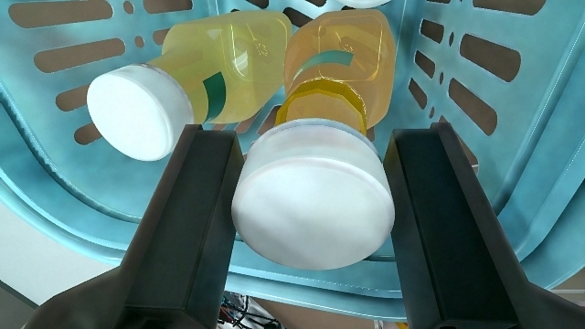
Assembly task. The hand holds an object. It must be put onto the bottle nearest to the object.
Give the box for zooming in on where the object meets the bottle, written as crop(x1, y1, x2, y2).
crop(160, 30, 390, 260)
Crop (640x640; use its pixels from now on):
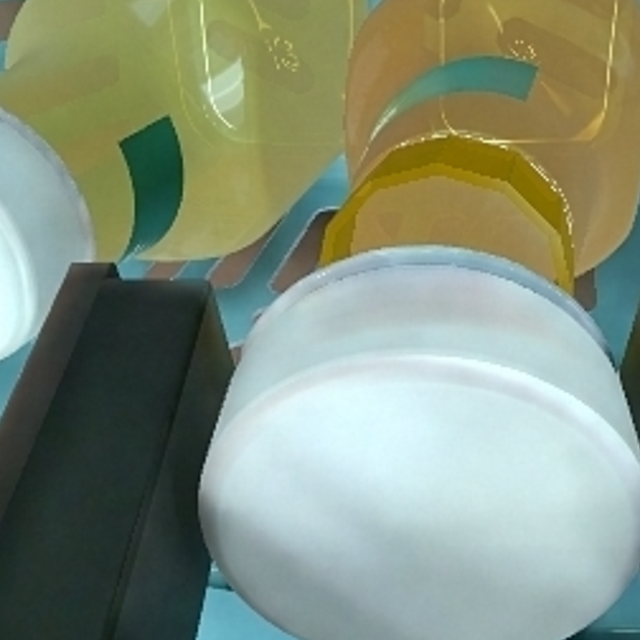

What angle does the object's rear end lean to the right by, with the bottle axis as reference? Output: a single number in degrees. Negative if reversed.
10

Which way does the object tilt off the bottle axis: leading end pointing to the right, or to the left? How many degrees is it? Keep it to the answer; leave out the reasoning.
10° left

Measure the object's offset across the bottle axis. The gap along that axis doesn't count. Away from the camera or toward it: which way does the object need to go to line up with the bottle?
toward

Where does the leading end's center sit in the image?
[422, 417]

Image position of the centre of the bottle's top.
[438, 292]

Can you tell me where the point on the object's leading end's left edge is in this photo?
[233, 375]

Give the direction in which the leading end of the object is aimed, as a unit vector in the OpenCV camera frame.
[0.07, -0.59, 0.80]

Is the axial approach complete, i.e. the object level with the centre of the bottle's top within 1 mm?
No

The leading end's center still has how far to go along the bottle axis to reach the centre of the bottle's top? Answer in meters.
0.025 m

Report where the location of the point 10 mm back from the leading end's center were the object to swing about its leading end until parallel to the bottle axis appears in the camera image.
[402, 480]

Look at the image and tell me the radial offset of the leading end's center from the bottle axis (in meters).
0.003
